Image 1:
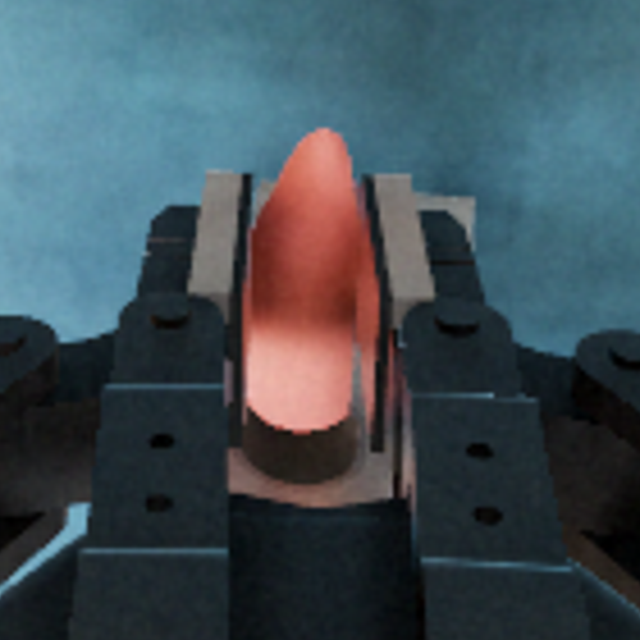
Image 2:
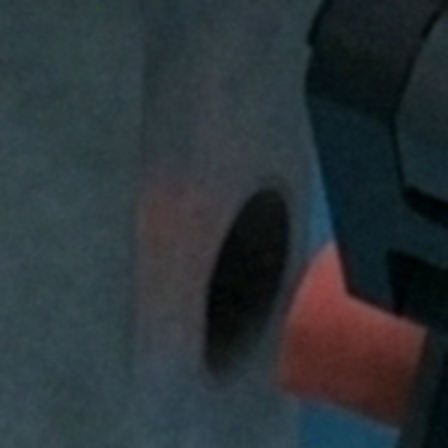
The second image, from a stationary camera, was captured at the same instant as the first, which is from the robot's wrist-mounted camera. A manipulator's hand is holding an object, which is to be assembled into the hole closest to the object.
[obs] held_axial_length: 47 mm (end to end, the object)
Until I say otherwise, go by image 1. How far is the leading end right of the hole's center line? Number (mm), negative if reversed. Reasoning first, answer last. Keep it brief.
Leading end at x=300, y=394, hole at x=299, y=437
Gap along the axis ≈ 7.0 mm
Pushed straight in, it lands at x=299, y=427
Its miss has a component of 0.3 px left
Scale that way ≈ 6.64 px/mm
Offset = 0.3 / 6.64 = 0.0 mm
Final answer: 0.0
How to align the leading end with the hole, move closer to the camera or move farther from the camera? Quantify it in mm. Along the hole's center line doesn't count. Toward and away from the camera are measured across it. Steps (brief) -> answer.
Image 1: leading end at x=300, y=394, hole at x=299, y=437
Image 2: leading end at x=315, y=317, hole at x=246, y=280
Let g be the gap along the axis, d the offset away from image 1's camera, and s the offset to the right in image 1
s ≈ 0.0 mm
In image 1 it looks 6.3 mm out along the axis: 0.69 g + 0.73 d = 6.3
In image 2 it looks 7.1 mm out along the axis: 0.94 g + 0.22 d - 0.25 s = 7.1
Solving: g = 7.1 mm, d = 1.9 mm
Final answer: closer, 1.9 mm
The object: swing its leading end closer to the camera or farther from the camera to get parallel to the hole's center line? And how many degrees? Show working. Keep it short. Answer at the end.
Leading end at x=300, y=394
30 mm back along its center line: x=310, y=230
If it were straight, that would be at x=304, y=237
The difference has a component of 7.3 px farther from the camera
At about 4.57 px/mm, that's 7.3 / 4.57 = 1.6 mm
Its back end leans asin(1.6 / 30) = 3° that way, so its leading end points closer to the camera
Final answer: farther, 3°
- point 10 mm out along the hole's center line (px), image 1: x=300, y=390
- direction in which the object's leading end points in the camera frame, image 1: [0.00, 0.83, 0.55]
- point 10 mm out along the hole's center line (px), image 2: x=345, y=308
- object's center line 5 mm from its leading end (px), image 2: x=364, y=334
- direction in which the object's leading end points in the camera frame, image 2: [-0.84, -0.33, 0.43]
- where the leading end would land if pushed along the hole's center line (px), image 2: x=246, y=297
